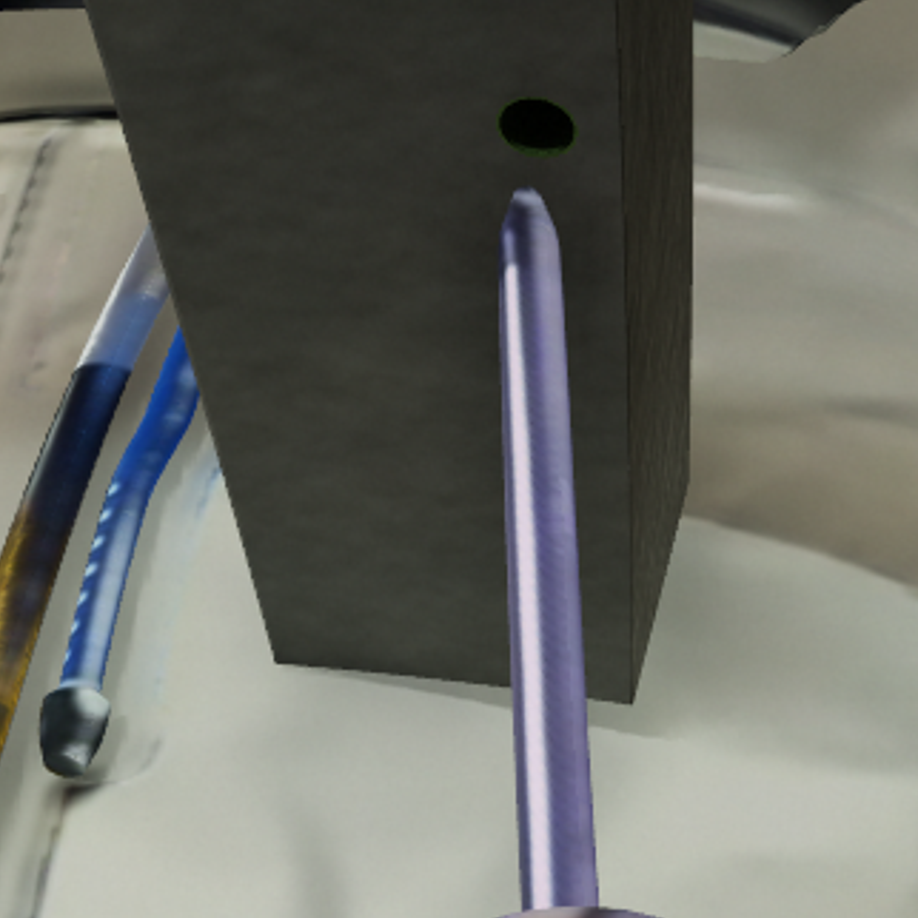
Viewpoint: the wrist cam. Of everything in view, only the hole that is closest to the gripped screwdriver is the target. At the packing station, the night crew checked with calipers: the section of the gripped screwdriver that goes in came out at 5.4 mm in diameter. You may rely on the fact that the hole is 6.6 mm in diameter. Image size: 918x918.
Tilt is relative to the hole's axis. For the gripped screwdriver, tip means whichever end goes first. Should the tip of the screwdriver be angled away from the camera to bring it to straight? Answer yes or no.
yes

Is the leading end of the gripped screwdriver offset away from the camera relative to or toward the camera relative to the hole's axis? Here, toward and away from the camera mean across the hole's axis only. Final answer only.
Away

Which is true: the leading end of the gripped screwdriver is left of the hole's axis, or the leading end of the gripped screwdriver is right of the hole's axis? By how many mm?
Right, 1.4 mm

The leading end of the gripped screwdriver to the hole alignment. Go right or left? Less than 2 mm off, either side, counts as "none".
none

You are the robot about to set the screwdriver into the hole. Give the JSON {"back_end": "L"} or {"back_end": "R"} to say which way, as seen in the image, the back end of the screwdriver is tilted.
{"back_end": "R"}

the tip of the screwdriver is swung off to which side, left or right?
left
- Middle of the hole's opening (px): (536, 127)
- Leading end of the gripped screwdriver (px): (526, 194)
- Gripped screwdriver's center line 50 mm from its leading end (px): (545, 604)
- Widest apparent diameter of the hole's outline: 76 px
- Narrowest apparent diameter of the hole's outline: 55 px
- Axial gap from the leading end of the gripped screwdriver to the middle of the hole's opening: 5.3 mm
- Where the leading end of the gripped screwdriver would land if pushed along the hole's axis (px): (538, 166)
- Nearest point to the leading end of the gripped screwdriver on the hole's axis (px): (524, 155)
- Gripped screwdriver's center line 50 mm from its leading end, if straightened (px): (389, 551)
